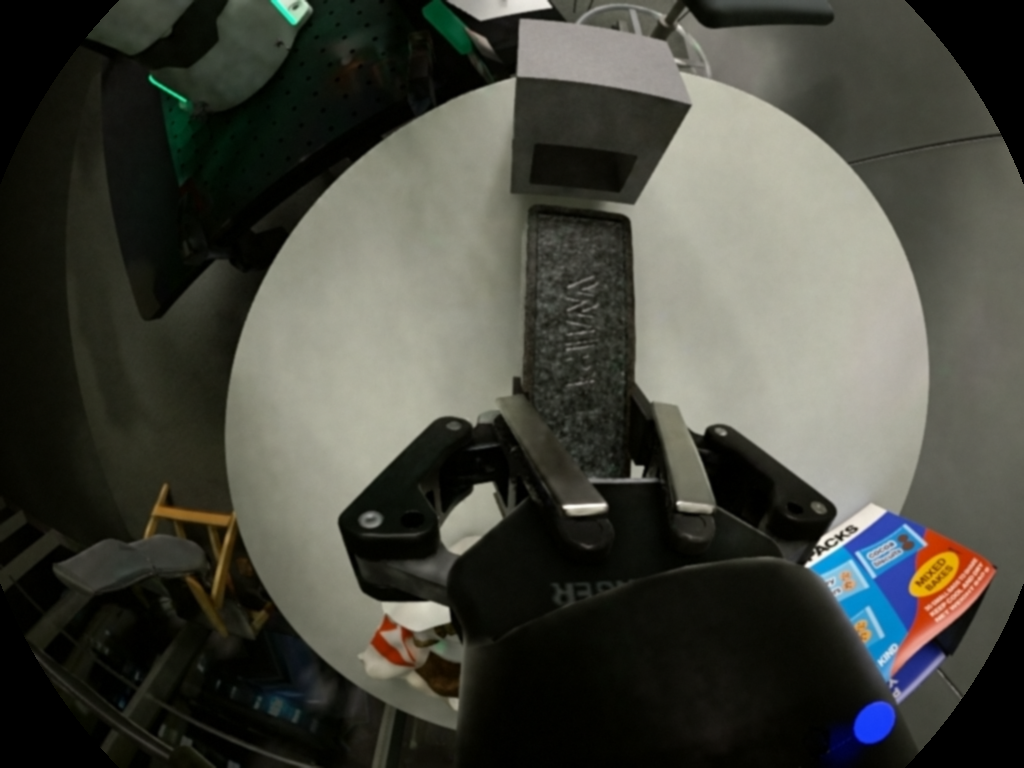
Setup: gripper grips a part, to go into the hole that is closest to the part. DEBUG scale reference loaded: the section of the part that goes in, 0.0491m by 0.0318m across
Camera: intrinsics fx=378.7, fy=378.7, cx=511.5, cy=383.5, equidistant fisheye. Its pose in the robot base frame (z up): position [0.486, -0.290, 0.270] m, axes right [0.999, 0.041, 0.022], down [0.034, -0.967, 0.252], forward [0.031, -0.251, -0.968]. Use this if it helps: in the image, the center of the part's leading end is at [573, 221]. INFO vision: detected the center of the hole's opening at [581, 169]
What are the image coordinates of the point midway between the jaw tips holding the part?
[571, 397]
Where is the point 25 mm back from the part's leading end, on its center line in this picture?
[574, 267]
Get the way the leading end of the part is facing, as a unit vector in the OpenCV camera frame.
[0.03, -1.00, 0.04]
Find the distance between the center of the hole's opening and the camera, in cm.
20.2 cm
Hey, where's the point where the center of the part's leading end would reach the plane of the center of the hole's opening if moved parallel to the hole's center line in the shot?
[571, 179]
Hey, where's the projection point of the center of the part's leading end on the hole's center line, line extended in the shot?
[584, 212]
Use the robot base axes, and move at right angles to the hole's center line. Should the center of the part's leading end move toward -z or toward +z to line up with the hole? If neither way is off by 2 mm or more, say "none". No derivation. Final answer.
+z
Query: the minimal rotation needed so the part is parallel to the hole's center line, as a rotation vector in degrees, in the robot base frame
[-5, 0, 0]
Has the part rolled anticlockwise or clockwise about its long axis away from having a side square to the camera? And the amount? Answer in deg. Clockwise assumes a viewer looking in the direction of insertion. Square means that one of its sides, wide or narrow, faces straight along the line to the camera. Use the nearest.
Clockwise, 13°
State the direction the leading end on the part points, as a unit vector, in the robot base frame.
[0.00, 0.96, -0.29]
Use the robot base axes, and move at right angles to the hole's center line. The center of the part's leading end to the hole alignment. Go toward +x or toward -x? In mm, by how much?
+x, 3.4 mm
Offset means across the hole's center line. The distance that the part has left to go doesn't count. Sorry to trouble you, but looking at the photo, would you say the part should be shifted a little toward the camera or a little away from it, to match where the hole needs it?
toward
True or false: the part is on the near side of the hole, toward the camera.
False
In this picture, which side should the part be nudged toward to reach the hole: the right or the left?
It should be nudged toward the right.
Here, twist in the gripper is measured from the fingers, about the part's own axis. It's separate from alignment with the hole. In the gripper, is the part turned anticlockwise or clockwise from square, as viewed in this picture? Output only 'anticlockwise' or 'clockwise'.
clockwise
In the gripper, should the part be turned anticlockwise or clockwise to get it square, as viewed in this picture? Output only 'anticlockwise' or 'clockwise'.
anticlockwise
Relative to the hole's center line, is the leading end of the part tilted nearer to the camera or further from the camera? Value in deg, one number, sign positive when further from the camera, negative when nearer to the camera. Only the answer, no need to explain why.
-5
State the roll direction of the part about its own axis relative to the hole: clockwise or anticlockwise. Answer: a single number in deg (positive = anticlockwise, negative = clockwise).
-1
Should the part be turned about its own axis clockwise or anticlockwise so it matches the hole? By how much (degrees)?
Anticlockwise, 1°
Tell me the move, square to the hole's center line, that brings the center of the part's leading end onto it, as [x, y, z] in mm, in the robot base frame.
[3.4, 3.5, 8.5]
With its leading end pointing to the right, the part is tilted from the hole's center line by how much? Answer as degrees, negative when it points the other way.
1
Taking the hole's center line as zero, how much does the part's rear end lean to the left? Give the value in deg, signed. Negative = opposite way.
1
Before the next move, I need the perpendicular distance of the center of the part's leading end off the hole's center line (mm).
9.8 mm
